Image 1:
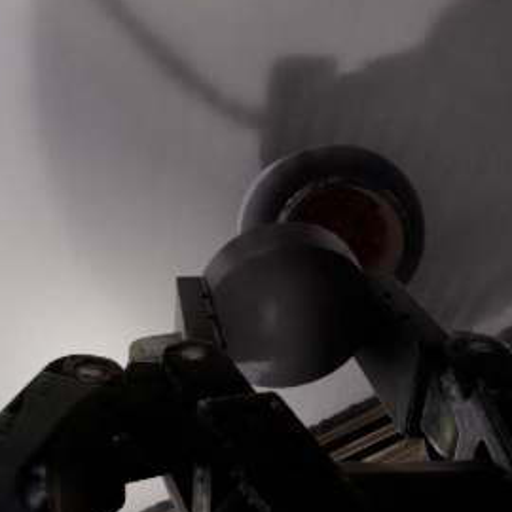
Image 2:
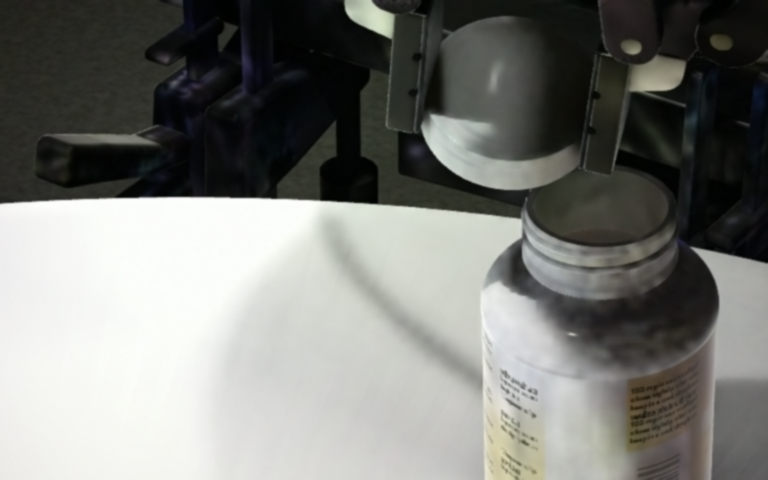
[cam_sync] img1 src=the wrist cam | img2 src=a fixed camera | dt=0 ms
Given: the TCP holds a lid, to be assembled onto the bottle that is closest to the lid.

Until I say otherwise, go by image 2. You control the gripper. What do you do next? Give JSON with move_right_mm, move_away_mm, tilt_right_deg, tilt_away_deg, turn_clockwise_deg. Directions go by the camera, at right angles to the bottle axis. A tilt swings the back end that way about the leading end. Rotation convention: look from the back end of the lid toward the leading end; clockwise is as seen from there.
{"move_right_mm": 20.9, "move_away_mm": 6.8, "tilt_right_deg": -4, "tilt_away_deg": 23, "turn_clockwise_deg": 0}
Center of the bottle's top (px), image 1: x=344, y=244
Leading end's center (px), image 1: x=278, y=296
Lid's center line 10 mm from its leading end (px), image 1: x=286, y=318
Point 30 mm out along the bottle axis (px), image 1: x=364, y=255
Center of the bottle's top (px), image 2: x=600, y=204
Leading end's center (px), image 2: x=508, y=115
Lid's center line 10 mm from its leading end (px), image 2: x=511, y=89
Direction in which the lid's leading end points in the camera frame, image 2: [-0.02, 0.53, 0.85]
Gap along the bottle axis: 28 mm
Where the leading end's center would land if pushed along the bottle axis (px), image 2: x=510, y=221
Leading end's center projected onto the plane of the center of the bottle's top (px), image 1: x=271, y=280
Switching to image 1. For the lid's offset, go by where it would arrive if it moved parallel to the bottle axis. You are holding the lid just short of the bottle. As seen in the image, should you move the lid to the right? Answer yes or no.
Yes
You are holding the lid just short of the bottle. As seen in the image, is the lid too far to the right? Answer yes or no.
No
